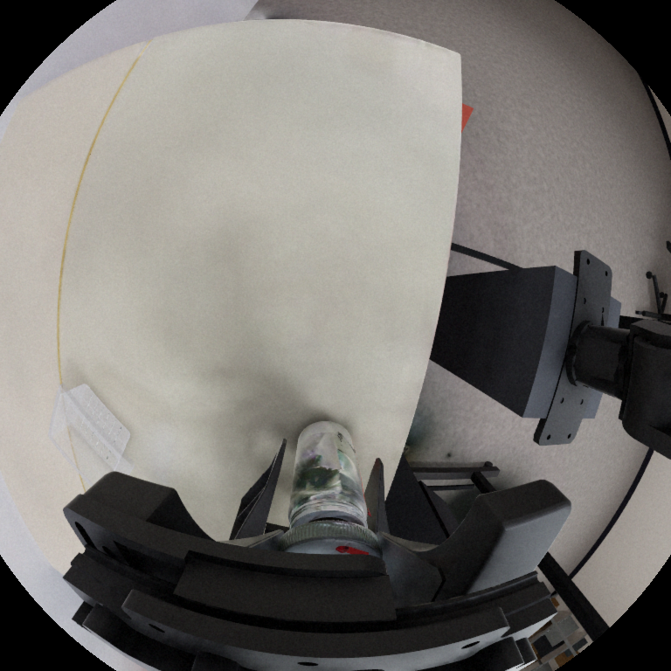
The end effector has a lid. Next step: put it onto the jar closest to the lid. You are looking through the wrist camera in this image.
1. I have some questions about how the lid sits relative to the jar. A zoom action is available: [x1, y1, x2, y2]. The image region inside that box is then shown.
[230, 440, 400, 610]
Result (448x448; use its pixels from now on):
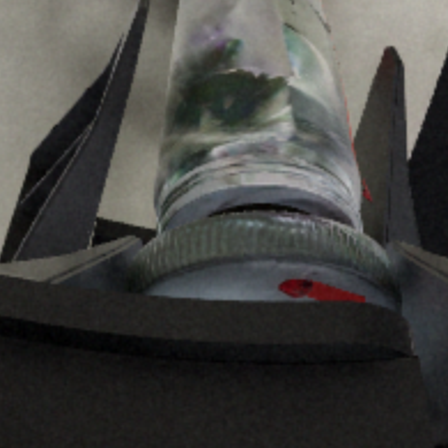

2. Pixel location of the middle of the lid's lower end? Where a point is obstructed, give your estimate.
(260, 290)

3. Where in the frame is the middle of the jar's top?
(259, 251)

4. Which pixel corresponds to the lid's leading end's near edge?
(256, 208)

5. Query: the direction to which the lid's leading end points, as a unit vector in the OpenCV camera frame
[-0.05, -0.18, 0.98]

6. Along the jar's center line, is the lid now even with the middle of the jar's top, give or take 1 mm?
No

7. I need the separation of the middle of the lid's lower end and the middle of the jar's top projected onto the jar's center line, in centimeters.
1.92 cm

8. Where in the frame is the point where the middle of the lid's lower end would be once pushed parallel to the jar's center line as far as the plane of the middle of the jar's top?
(257, 224)

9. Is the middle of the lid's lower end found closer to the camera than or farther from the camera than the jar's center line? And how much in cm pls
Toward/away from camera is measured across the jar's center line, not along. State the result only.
Closer, 0.95 cm

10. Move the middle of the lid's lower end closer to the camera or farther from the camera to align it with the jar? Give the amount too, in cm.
Farther, 0.95 cm

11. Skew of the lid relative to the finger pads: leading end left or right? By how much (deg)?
Hard to tell from this view: somewhere between 15 degrees left and 25 degrees right. I'd look again from closer, or from another side.

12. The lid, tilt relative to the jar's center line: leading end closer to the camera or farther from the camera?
Closer

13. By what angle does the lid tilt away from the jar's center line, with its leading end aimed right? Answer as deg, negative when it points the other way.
0

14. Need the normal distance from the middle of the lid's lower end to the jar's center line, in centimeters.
0.95 cm
